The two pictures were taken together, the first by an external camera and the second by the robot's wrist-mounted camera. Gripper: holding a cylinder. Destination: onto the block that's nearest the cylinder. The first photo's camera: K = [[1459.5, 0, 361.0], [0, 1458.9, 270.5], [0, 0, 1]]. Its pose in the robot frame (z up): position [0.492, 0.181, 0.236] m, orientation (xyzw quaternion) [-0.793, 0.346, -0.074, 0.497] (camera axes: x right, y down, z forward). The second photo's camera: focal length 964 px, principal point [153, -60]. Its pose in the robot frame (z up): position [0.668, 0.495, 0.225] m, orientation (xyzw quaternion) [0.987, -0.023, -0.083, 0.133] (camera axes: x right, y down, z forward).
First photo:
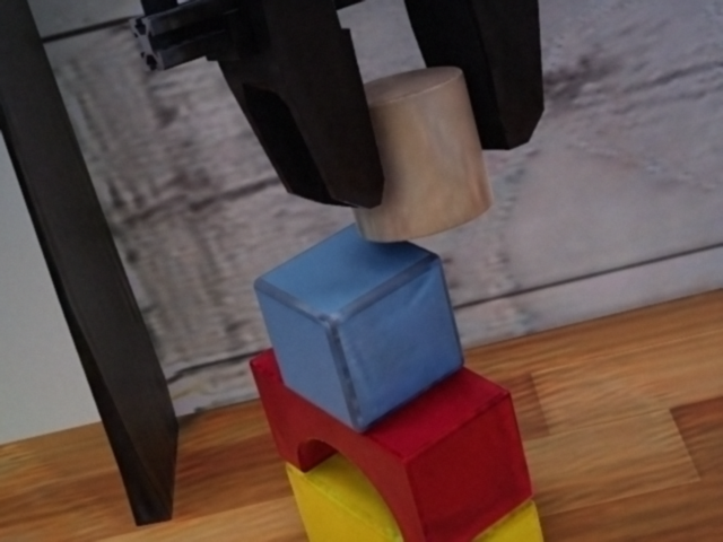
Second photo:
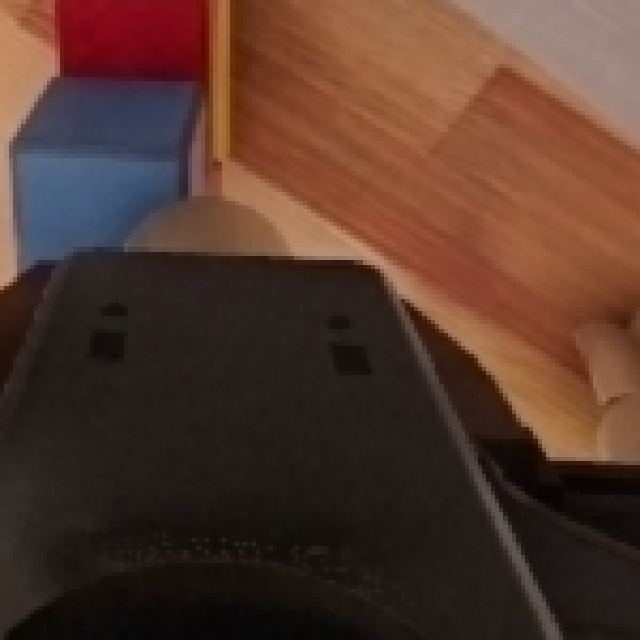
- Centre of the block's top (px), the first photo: [344, 266]
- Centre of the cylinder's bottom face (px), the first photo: [426, 218]
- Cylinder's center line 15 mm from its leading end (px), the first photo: [408, 150]
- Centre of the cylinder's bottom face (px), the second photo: [207, 283]
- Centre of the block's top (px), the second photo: [98, 227]
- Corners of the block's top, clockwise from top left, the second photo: [5, 142], [187, 153], [189, 310], [16, 296]
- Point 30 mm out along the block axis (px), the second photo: [51, 348]
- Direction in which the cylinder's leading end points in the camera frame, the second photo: [0.05, -0.07, 1.00]
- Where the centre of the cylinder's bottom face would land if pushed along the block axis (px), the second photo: [210, 269]
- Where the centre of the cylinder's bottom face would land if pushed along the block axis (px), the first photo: [430, 234]

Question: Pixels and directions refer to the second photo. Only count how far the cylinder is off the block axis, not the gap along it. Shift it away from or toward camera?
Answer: Toward

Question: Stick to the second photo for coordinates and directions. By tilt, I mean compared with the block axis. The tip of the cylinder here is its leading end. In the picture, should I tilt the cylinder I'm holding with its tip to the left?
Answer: No

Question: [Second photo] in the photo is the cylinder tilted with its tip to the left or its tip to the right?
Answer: left

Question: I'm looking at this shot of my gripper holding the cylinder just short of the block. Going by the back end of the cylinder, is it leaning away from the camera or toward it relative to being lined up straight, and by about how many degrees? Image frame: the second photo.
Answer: Toward the camera, 13°

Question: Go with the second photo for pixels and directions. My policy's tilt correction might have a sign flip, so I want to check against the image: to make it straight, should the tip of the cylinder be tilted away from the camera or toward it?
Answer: The tip should be tilted toward the camera.

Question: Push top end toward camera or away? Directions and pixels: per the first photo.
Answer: toward

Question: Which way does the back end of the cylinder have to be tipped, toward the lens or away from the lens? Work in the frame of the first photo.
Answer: Toward the lens

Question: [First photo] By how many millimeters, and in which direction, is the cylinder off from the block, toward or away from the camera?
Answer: 4 mm away from the camera

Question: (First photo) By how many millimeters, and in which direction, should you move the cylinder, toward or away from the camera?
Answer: 4 mm toward the camera
